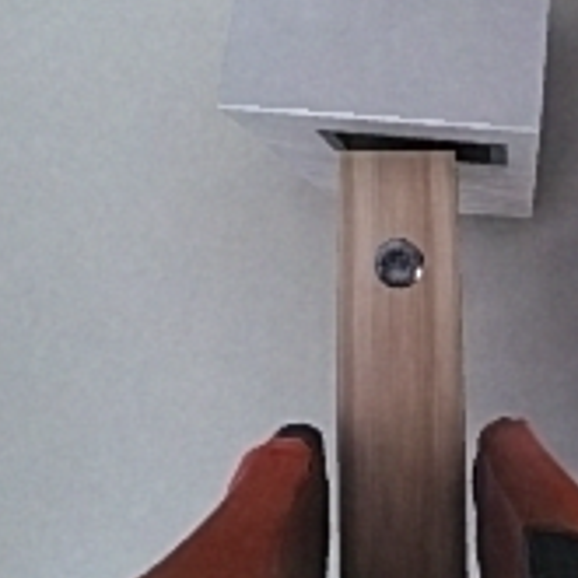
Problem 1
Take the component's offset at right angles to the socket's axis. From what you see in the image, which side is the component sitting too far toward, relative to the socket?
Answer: The left
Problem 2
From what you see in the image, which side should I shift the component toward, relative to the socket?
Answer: The right
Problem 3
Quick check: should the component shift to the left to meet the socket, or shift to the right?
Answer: It should shift to the right.
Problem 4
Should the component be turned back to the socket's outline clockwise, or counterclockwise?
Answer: counterclockwise
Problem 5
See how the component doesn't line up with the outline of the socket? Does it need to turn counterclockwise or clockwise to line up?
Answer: counterclockwise
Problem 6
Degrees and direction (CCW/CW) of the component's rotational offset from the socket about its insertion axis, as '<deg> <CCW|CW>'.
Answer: 10 CW
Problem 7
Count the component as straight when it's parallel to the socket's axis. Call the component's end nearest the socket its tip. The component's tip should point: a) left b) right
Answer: b
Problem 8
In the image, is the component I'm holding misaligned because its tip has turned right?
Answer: No
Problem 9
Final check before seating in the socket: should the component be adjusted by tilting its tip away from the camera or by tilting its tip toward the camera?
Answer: It should be adjusted by tilting its tip 9° toward the camera.
